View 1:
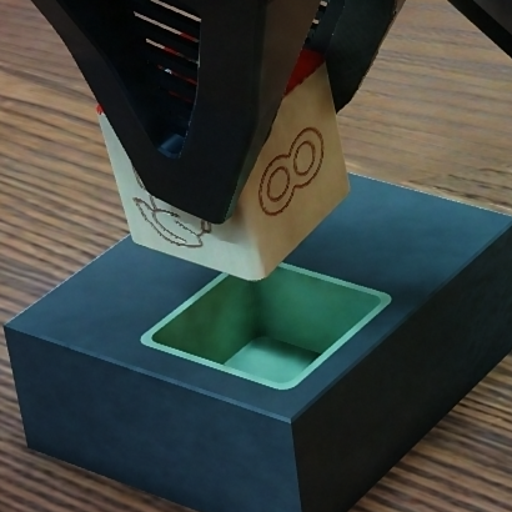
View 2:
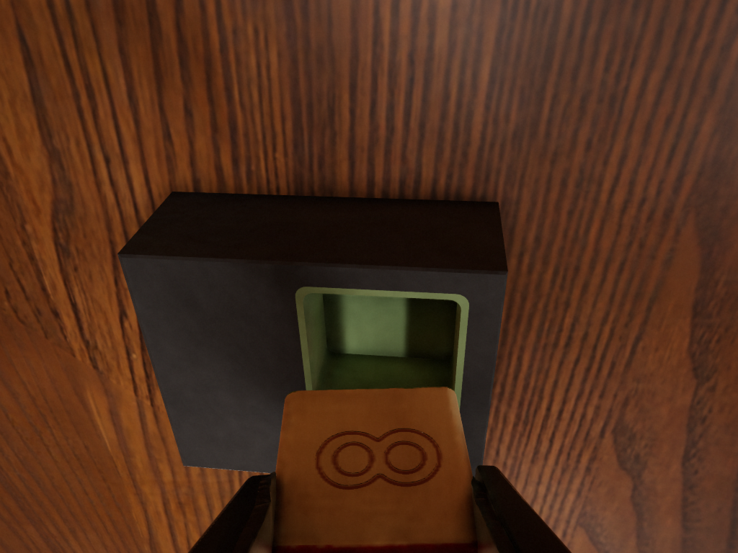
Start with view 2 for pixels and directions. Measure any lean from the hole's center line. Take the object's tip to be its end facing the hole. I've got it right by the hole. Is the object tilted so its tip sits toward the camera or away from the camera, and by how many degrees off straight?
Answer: Tip away from the camera, 2°
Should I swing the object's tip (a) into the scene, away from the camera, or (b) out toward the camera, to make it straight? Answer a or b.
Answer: b
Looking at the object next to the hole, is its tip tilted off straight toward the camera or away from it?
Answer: Its tip is tilted off away from the camera.
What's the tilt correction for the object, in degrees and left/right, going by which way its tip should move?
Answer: 8° right
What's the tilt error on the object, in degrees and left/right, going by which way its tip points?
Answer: 8° left
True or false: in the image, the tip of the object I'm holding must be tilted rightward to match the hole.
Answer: True
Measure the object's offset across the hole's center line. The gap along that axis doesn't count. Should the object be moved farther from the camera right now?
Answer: No
